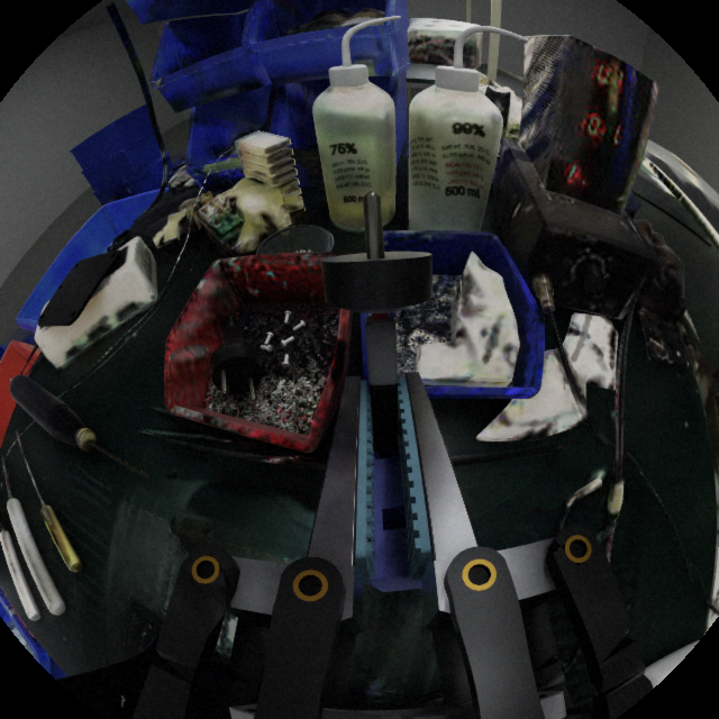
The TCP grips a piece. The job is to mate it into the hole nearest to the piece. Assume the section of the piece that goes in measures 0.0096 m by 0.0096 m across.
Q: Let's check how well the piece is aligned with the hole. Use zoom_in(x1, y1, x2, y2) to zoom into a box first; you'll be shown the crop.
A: zoom_in(300, 350, 440, 490)
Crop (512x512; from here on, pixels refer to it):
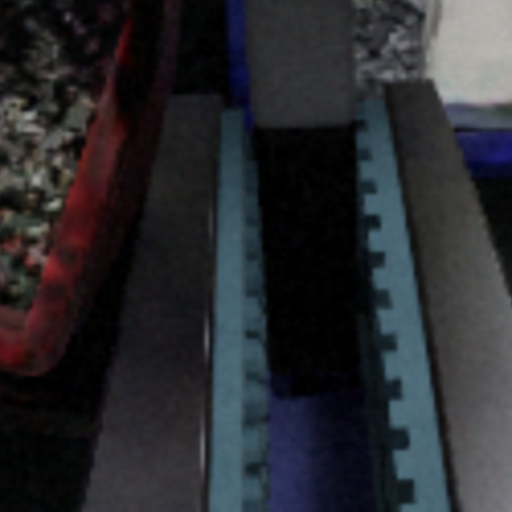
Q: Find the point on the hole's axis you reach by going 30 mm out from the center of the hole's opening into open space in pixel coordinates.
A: [261, 156]
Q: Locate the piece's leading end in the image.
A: [314, 348]
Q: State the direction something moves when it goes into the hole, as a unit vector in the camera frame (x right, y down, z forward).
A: [0.24, 0.76, 0.60]
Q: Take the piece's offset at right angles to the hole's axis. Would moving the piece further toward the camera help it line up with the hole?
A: No
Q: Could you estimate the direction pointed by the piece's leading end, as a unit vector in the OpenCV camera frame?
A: [0.08, 0.91, 0.40]
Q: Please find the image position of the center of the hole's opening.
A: [321, 349]
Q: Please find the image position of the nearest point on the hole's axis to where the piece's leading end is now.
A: [315, 330]
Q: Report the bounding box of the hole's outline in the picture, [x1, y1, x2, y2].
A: [267, 298, 378, 402]
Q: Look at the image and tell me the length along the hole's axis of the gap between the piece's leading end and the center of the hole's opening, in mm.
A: 3.5 mm
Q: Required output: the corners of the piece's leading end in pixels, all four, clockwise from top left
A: [268, 321], [358, 318], [362, 377], [266, 380]
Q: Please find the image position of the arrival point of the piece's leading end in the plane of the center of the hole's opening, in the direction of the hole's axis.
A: [319, 367]
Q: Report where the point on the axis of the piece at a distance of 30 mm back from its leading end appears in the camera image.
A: [303, 88]
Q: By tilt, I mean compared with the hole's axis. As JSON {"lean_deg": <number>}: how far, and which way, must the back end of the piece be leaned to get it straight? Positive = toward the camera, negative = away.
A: {"lean_deg": 13}
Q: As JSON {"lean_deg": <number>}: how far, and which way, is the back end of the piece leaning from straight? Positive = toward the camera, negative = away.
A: {"lean_deg": -13}
